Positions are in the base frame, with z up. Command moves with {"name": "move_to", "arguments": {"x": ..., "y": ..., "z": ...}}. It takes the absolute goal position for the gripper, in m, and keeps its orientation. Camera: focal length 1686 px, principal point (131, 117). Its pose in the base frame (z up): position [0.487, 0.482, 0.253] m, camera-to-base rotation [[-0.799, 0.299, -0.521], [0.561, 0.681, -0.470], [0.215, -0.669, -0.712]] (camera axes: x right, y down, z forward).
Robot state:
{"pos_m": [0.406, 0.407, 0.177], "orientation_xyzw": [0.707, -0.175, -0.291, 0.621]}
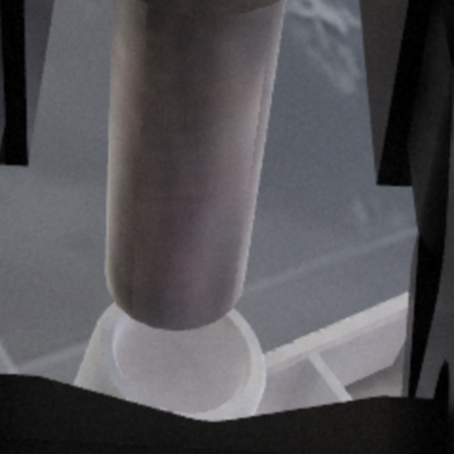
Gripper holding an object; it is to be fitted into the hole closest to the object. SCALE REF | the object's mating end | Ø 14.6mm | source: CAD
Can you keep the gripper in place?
{"name": "move_to", "arguments": {"x": 0.406, "y": 0.407, "z": 0.177}}
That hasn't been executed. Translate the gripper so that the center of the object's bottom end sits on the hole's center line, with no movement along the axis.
{"name": "move_to", "arguments": {"x": 0.402, "y": 0.408, "z": 0.177}}
